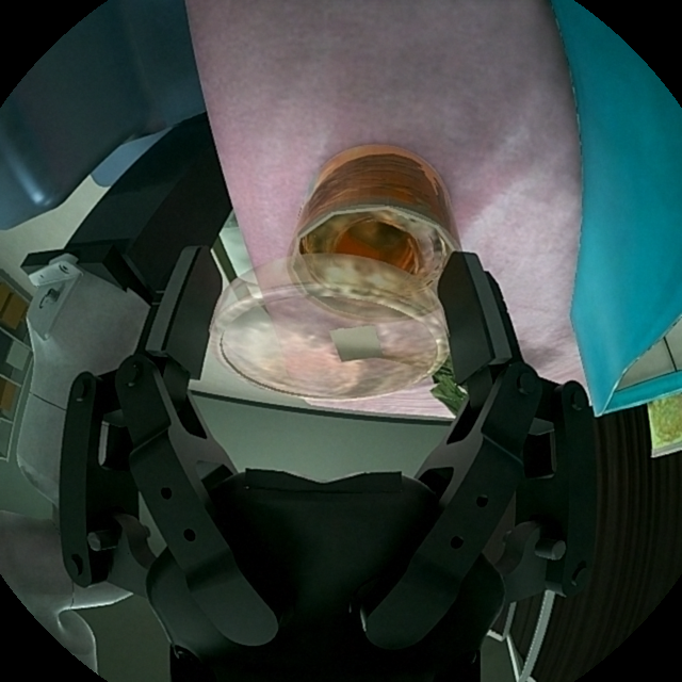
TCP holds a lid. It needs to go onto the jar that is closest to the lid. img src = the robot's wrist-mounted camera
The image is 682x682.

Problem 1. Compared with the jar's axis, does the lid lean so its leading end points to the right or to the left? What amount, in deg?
6° left

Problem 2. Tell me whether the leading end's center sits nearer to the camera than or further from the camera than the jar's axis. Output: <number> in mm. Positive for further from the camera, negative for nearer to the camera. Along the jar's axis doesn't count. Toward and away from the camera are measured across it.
-5

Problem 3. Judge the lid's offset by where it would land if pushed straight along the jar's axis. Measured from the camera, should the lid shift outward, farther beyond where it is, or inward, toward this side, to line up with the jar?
Outward

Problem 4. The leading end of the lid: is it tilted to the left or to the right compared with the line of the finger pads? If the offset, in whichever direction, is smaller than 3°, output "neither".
neither

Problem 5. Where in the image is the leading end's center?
(329, 339)

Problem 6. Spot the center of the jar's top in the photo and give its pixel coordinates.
(375, 275)

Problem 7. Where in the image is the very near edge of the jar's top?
(387, 207)

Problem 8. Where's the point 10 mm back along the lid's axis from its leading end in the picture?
(328, 362)

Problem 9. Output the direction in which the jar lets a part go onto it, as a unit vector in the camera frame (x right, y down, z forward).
[0.11, -0.89, 0.44]

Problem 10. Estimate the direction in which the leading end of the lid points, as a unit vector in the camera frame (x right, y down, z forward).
[0.01, -0.87, 0.50]

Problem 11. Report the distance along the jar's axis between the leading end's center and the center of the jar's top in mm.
38 mm

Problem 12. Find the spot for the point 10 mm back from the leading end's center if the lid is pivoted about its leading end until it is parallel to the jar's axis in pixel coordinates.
(325, 363)

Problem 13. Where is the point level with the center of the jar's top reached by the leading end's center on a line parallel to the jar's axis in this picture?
(340, 264)
